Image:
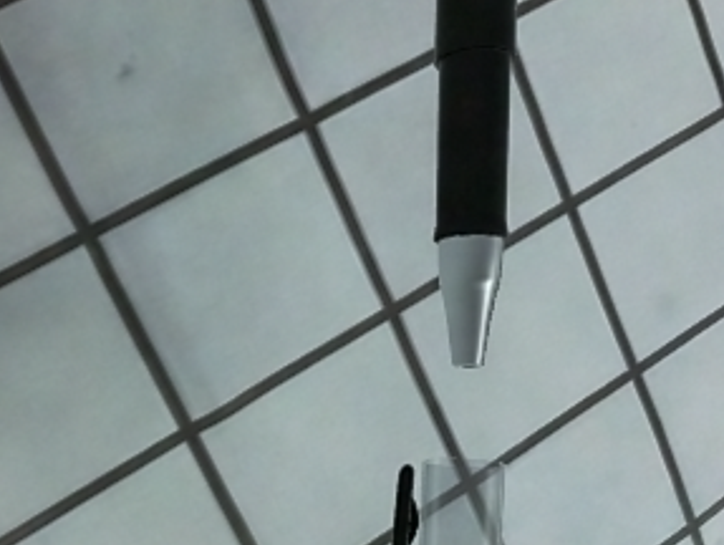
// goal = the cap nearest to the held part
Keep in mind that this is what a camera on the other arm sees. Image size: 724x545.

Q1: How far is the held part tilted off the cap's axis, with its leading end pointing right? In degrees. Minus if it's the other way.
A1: 1
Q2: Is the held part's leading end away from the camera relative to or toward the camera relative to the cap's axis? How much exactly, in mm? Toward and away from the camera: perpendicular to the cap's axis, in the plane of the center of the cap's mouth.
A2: Hard to tell from this view: probably between 7.0 mm toward and 5.0 mm away. I'd look again from closer, or from another side.
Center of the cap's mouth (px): (463, 462)
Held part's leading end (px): (467, 367)
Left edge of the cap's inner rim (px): (424, 460)
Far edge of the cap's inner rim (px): (463, 458)
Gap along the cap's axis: 11.6 mm
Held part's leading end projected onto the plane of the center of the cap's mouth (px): (463, 463)
